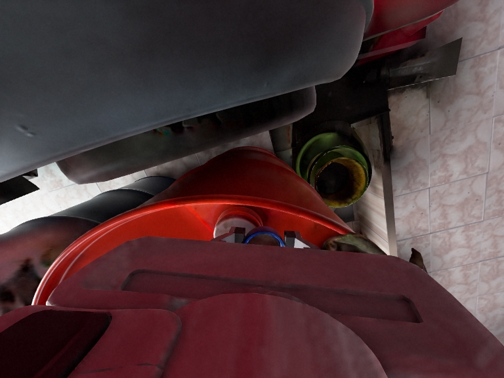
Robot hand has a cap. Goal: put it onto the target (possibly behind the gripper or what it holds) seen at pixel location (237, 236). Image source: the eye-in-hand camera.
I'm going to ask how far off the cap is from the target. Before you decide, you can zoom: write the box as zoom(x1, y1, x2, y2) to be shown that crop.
zoom(200, 160, 380, 340)
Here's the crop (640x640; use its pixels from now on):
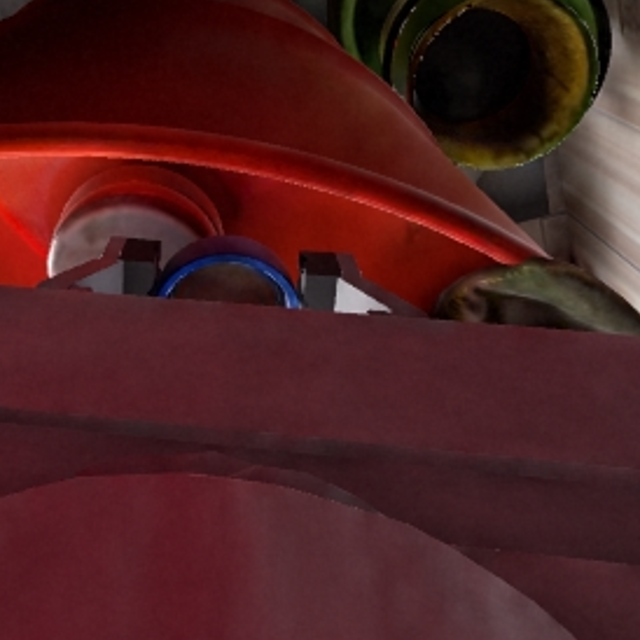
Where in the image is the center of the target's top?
[134, 272]
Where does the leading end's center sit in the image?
[224, 294]
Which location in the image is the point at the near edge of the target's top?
[135, 192]
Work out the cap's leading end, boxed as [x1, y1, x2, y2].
[155, 233, 293, 351]
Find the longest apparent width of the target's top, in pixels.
174 px
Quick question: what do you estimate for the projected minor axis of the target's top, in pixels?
152 px
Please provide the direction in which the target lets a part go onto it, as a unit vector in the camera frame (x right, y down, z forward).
[0.01, -0.29, 0.96]
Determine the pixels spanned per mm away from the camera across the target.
2.9
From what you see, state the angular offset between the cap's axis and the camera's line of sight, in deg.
34 deg
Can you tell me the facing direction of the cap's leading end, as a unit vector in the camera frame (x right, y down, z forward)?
[0.01, -0.30, 0.96]
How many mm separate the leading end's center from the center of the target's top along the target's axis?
10.3 mm
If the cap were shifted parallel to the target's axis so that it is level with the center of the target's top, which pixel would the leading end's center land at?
[222, 274]
